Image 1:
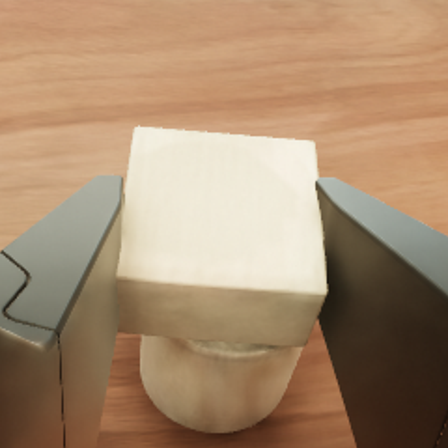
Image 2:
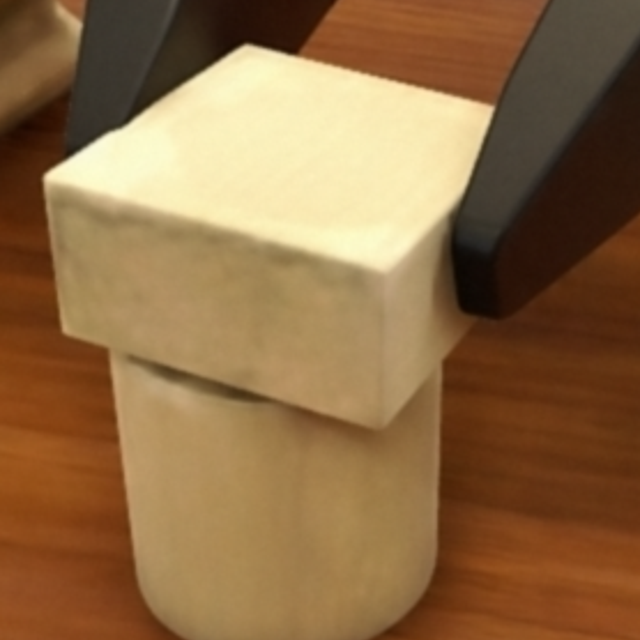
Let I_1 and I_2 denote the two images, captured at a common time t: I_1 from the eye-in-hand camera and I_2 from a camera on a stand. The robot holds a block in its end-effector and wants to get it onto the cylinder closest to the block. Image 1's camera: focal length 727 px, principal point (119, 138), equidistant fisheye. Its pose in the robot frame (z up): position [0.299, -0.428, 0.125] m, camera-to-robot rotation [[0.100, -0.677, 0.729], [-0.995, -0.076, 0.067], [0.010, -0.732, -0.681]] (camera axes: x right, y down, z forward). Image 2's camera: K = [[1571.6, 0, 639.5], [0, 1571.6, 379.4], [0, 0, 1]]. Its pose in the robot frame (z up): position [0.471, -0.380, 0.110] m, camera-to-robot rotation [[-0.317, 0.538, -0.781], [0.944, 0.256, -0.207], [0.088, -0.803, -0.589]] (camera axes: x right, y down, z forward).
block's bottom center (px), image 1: (214, 263)
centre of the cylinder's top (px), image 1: (234, 276)
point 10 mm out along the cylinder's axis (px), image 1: (243, 237)
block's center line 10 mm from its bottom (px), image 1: (220, 223)
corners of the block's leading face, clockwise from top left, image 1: (133, 187), (299, 201), (306, 349), (112, 333)
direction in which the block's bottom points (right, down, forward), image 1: [0.00, 0.72, 0.70]
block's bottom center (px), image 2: (309, 297)
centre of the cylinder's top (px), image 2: (277, 302)
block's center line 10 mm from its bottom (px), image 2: (306, 195)
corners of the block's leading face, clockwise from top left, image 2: (59, 336), (250, 186), (529, 262), (382, 435)
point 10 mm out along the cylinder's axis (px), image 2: (271, 203)
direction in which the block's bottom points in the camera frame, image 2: [-0.10, 0.81, 0.57]
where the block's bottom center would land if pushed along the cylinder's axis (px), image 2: (309, 317)
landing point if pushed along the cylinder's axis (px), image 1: (212, 270)
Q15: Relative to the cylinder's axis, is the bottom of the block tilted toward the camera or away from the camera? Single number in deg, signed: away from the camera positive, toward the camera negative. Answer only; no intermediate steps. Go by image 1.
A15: 1
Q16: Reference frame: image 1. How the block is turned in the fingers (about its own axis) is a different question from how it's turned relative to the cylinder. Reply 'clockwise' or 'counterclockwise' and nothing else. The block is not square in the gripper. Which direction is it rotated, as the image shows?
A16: clockwise
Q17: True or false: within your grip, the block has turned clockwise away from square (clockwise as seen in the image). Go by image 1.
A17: True
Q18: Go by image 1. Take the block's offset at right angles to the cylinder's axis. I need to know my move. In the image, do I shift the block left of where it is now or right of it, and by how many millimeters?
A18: Right of it, 4 mm
